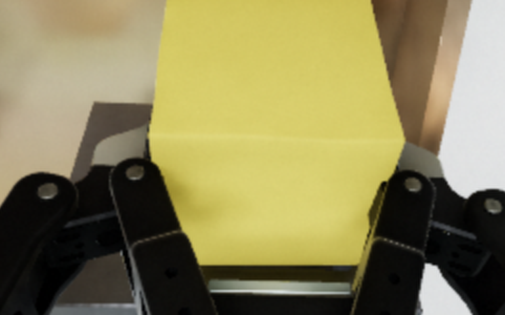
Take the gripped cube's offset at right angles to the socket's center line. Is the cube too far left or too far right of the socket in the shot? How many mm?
Right, 3 mm
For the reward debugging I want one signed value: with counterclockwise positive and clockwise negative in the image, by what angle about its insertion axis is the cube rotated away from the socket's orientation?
2°
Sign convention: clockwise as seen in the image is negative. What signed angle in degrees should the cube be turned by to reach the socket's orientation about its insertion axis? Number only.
-2
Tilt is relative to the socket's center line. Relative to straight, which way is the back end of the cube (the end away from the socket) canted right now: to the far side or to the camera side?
Camera side
